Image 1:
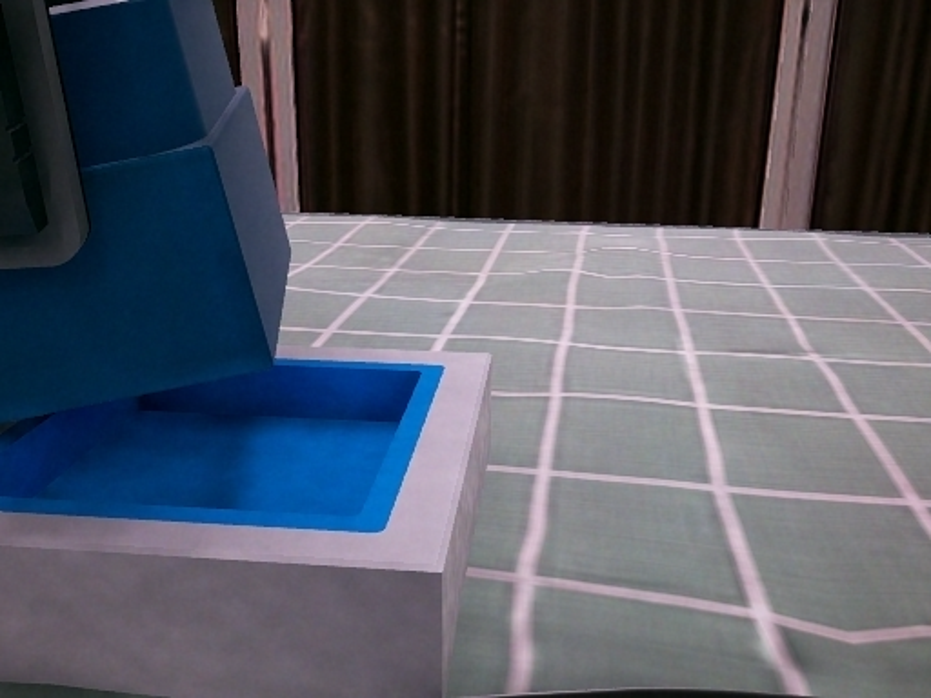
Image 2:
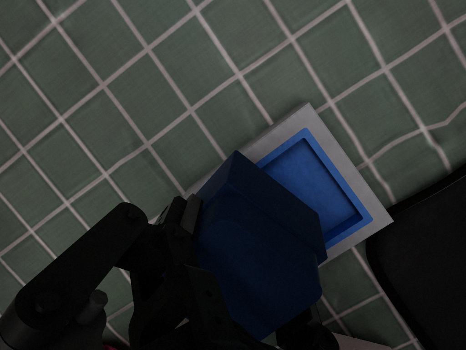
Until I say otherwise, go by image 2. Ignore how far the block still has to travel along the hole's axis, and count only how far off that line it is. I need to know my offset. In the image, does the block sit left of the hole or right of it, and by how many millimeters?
Left of it, 29.4 mm
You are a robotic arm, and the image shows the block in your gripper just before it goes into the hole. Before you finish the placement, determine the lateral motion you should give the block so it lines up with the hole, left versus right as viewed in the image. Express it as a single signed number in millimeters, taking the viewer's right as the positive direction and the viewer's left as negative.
+29.4 mm
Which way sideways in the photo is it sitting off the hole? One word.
left
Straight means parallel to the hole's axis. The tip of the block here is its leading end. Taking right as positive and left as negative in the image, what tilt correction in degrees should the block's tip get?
-3°
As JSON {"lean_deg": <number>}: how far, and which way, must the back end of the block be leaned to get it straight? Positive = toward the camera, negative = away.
{"lean_deg": 12}
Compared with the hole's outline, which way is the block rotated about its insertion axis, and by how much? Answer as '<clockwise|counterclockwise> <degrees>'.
counterclockwise 12
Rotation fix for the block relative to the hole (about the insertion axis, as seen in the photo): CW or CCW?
CW
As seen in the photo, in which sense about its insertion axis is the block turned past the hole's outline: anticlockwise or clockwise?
anticlockwise
